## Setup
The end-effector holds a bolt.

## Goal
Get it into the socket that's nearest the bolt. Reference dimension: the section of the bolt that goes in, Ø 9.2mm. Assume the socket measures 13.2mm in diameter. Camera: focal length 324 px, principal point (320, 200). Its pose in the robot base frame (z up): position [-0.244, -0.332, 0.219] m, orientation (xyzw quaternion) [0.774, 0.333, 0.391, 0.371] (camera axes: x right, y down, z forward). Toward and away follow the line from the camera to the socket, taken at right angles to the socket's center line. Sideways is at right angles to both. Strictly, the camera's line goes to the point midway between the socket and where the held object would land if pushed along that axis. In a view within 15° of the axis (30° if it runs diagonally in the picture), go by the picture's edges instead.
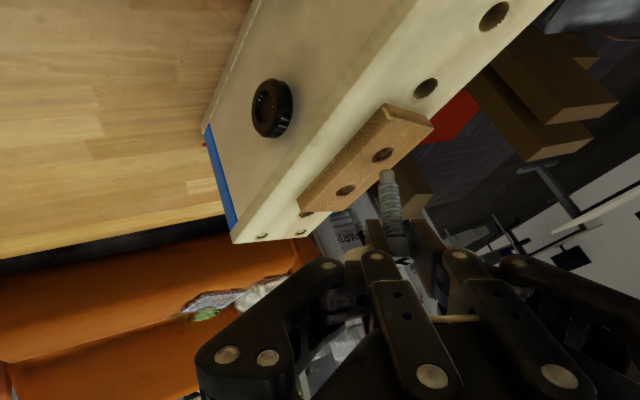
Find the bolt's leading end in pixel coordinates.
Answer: (386, 172)
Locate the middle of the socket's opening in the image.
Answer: (382, 155)
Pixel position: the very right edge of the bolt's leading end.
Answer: (393, 170)
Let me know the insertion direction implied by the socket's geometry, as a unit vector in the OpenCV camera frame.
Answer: [-0.36, -0.83, 0.42]
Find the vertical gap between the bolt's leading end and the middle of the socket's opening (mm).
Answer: 10.9 mm
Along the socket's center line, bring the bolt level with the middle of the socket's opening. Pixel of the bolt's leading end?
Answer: (378, 157)
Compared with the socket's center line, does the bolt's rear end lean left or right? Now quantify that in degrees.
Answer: left, 18°
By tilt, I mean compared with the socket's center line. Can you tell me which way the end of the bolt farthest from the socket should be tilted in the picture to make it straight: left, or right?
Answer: Right
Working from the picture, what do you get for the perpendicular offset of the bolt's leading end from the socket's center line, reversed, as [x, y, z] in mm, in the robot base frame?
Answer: [0.7, 2.9, 0.0]
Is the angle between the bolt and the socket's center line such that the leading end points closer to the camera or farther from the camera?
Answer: farther
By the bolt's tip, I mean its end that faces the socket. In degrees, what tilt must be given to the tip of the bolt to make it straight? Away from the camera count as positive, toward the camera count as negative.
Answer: -10°
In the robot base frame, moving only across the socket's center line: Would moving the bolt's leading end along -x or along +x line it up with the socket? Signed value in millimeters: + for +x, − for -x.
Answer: 0.7
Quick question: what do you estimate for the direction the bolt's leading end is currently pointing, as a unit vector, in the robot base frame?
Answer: [0.20, 0.29, -0.93]
